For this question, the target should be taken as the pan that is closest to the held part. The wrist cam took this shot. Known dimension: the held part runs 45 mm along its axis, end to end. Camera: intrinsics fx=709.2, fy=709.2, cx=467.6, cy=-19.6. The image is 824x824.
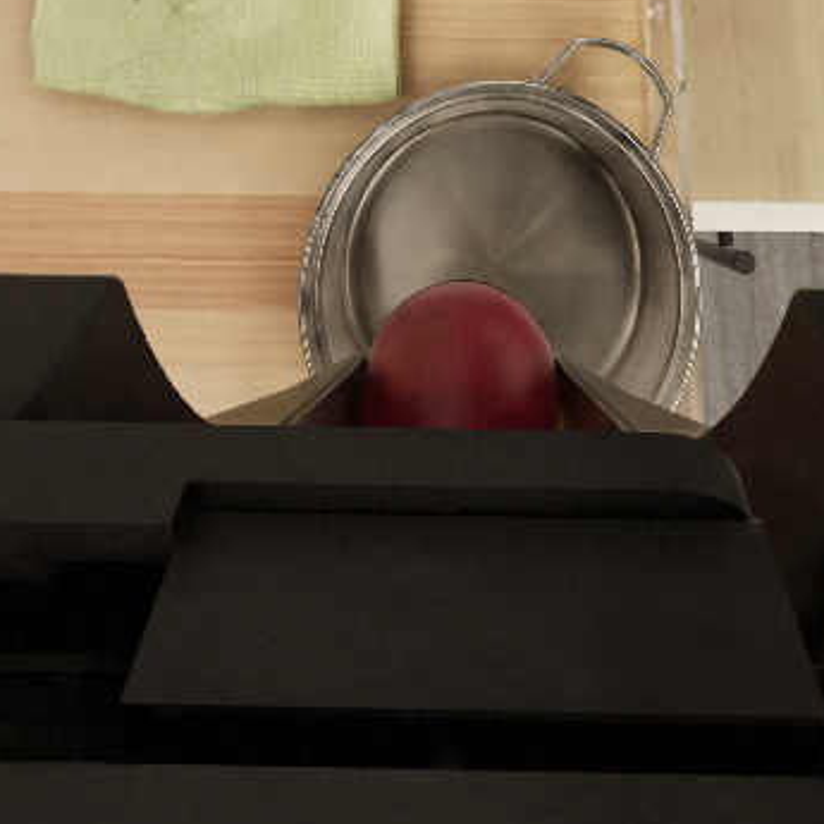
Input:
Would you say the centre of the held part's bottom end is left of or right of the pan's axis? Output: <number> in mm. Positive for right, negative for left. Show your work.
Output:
Leading end at (459, 375), pan at (502, 285)
Gap along the axis ≈ 11.5 mm
Pushed straight in, it lands at (458, 360)
Its miss has a component of 43.6 px left
Scale that way ≈ 4.17 px/mm
Offset = 43.6 / 4.17 = 10.5 mm
Final answer: -10.5
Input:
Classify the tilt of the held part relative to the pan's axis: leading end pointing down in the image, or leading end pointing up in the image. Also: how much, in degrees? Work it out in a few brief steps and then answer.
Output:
Leading end at (459, 375)
10 mm back along its center line: (458, 402)
If it were straight, that would be at (459, 389)
The difference has a component of 13.2 px down in the image
At about 5.37 px/mm, that's 13.2 / 5.37 = 2.5 mm
Its tail end leans asin(2.5 / 10) = 14° that way, so its leading end points up in the image
Final answer: 14° up
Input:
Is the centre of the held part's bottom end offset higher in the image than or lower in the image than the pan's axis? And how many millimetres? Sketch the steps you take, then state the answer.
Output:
Leading end at (459, 375), pan at (502, 285)
Gap along the axis ≈ 11.5 mm
Pushed straight in, it lands at (458, 360)
Its miss has a component of 75.3 px down in the image
Scale that way ≈ 4.53 px/mm
Offset = 75.3 / 4.53 = 16.6 mm
Final answer: 16.6 mm lower
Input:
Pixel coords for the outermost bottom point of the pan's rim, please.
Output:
(504, 512)
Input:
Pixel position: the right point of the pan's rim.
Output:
(698, 284)
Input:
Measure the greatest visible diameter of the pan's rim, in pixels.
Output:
424
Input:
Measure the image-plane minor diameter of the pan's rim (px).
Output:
389
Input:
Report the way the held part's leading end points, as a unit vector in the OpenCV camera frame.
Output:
[0.00, -0.01, 1.00]
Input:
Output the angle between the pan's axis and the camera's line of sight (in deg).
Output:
10
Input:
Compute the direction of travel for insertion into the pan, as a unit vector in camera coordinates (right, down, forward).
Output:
[-0.02, 0.24, 0.97]
